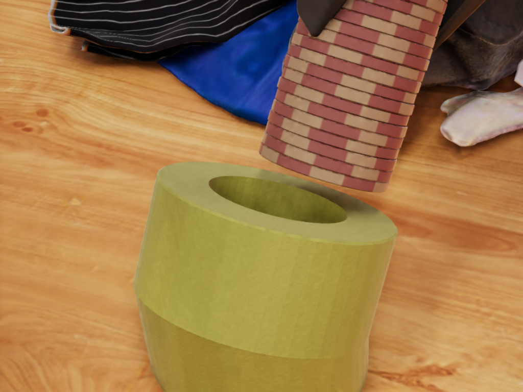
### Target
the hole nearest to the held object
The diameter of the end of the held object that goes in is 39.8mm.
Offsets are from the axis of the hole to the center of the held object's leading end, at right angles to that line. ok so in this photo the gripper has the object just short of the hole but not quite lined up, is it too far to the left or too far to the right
too far to the right
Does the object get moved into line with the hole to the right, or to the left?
left
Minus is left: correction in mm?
-10.5 mm
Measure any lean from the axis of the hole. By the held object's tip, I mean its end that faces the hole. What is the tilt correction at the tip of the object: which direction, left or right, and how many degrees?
Right, 3°
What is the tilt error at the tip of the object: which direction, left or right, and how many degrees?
Left, 3°
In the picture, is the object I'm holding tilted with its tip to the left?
Yes
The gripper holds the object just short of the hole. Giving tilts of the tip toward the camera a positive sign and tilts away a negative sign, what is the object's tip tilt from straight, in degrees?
+4°
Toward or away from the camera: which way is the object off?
Away from the camera
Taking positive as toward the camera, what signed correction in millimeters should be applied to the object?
+9.6 mm
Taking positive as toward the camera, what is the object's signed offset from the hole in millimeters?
-9.6 mm
